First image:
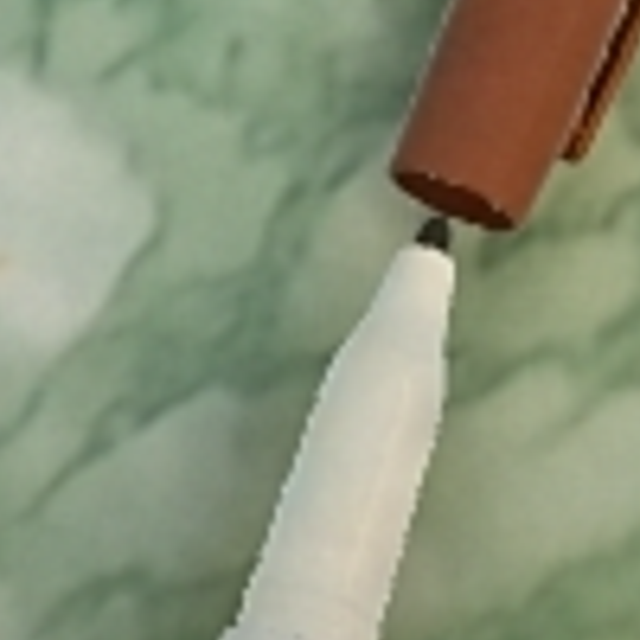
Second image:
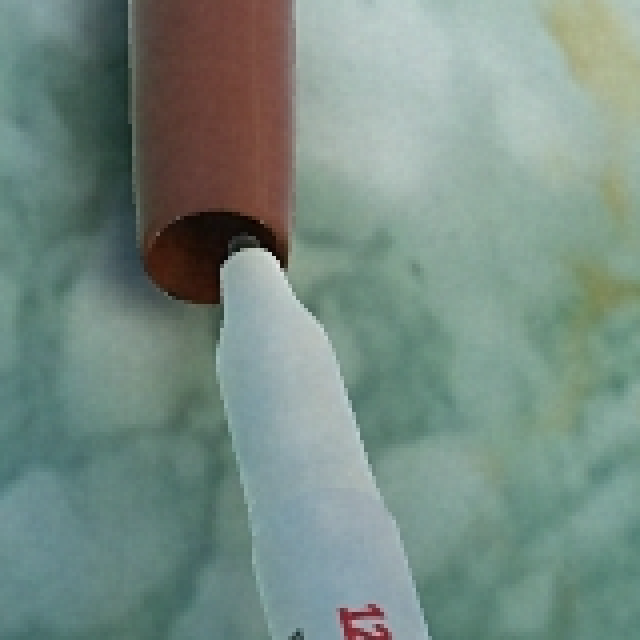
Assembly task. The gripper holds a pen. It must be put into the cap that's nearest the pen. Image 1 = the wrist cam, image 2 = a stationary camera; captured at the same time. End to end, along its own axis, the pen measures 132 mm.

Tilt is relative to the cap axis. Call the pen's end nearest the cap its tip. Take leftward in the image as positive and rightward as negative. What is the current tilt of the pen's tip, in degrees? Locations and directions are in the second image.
9.1°
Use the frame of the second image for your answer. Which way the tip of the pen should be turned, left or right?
It should be turned to the right.
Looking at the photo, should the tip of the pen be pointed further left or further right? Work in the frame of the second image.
It should be pointed further right.
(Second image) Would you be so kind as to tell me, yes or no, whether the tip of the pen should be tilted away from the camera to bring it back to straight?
No
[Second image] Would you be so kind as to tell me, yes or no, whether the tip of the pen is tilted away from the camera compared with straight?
Yes
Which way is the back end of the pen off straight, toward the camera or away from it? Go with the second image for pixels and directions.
Toward the camera, by 7.7°.
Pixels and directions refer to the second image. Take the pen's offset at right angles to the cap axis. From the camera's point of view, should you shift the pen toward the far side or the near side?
The far side
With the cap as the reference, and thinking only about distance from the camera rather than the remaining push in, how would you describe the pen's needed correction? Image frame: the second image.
Further from the camera
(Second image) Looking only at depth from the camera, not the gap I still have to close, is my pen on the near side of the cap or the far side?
It's on the near side.
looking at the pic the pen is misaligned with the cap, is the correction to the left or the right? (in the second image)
to the left
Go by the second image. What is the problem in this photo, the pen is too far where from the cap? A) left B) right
B
